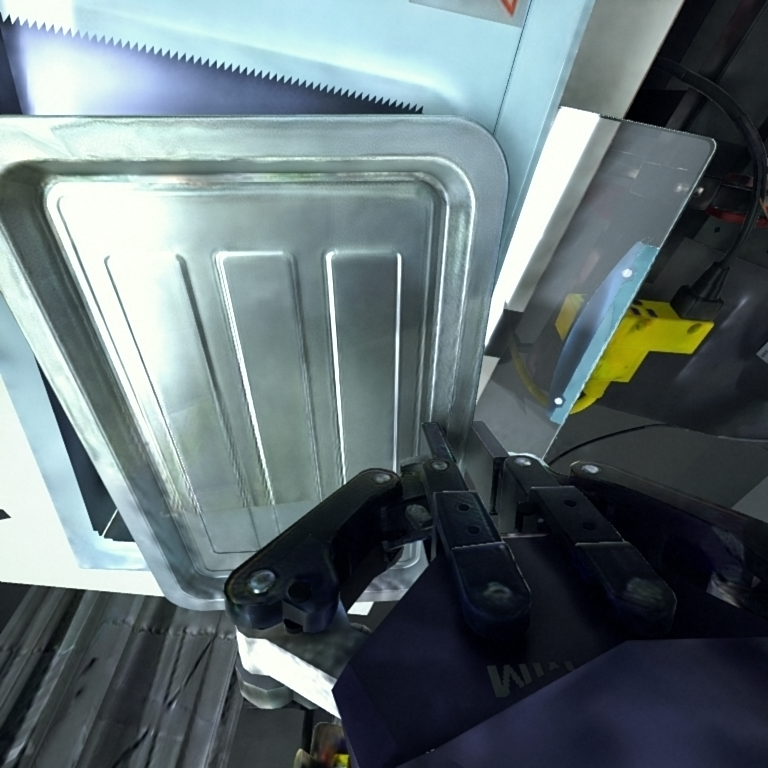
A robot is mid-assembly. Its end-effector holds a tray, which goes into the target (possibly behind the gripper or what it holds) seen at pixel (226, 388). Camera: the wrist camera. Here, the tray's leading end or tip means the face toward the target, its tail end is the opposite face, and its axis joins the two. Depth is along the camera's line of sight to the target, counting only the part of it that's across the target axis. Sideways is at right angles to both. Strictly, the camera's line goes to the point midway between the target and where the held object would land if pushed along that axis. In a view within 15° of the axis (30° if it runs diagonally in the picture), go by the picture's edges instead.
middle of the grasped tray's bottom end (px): [288, 433]
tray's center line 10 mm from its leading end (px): [284, 450]
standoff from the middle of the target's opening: 5.6 mm
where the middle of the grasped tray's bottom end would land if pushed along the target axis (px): [289, 425]
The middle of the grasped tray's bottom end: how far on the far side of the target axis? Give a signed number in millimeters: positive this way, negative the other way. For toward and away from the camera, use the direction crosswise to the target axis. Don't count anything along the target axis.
10.3
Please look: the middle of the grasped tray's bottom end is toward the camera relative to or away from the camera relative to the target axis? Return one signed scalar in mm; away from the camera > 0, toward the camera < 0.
10.3
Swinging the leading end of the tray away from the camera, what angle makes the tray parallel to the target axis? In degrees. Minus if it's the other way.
-1
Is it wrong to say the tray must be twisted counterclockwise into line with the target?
Yes
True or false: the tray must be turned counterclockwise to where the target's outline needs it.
False
